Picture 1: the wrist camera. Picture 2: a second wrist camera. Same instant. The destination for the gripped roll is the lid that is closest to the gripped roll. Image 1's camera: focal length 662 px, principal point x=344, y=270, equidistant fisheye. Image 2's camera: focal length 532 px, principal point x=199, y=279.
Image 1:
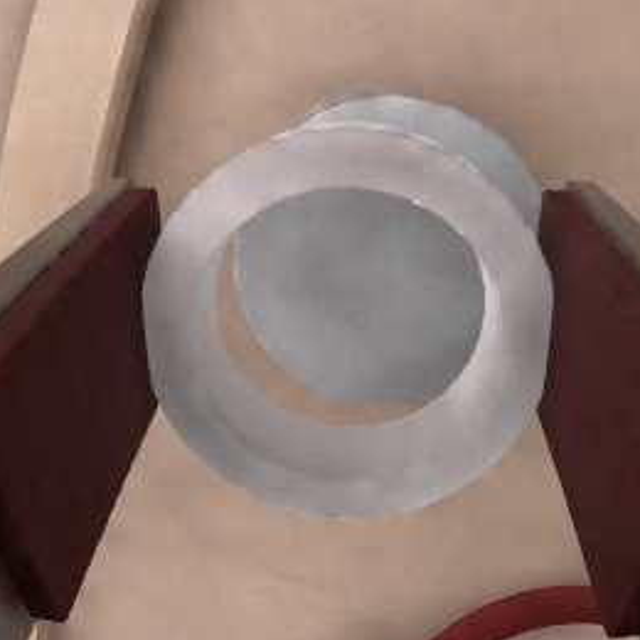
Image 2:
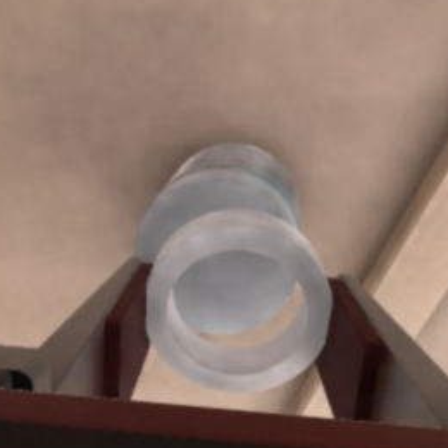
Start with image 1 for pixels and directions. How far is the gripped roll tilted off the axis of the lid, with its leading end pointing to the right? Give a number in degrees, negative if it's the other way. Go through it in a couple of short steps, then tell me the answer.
Leading end at x=349, y=306
10 mm back along its center line: x=347, y=336
If it were straight, that would be at x=354, y=336
The difference has a component of 6.9 px to the left
At about 9.2 px/mm, that's 6.9 / 9.2 = 0.8 mm
Its tail end leans asin(0.8 / 10) = 5° that way, so its leading end points to the right
Answer: 5
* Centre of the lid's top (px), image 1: x=397, y=264
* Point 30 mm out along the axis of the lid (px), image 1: x=431, y=340
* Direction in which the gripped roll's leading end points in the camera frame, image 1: [0.03, -0.28, 0.96]
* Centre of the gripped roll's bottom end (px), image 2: x=237, y=291
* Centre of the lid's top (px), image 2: x=214, y=262
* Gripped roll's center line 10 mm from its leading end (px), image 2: x=236, y=310
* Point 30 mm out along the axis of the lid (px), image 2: x=198, y=311
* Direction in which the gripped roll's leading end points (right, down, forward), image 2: [0.07, -0.43, 0.90]
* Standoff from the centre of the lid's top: 17.6 mm
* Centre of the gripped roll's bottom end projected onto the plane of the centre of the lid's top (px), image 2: x=242, y=265
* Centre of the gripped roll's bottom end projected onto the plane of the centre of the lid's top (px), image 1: x=343, y=267
